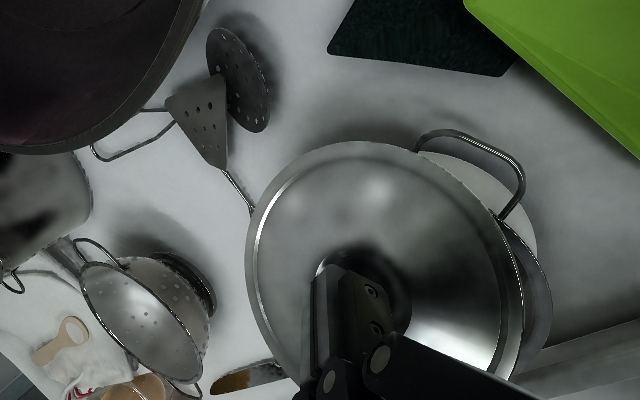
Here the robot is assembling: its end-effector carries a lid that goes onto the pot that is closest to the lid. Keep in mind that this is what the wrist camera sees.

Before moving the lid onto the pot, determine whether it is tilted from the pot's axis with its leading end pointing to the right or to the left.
Right

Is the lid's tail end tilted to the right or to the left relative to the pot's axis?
Left

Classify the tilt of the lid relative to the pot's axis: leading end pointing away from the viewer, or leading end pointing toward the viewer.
Away

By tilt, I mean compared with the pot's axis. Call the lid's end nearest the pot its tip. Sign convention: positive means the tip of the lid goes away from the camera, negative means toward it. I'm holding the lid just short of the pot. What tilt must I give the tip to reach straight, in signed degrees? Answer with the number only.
-17.5

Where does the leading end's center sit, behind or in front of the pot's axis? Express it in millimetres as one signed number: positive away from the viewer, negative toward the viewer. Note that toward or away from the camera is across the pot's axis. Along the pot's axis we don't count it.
-11

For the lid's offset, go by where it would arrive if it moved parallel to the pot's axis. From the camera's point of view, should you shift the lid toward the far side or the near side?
The far side

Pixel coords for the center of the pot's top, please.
(402, 294)

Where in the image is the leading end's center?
(362, 291)

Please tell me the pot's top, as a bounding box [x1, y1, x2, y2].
[284, 176, 552, 387]

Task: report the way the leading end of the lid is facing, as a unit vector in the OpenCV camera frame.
[0.52, -0.16, 0.84]

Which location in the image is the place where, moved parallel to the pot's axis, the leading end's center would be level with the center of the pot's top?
(379, 258)
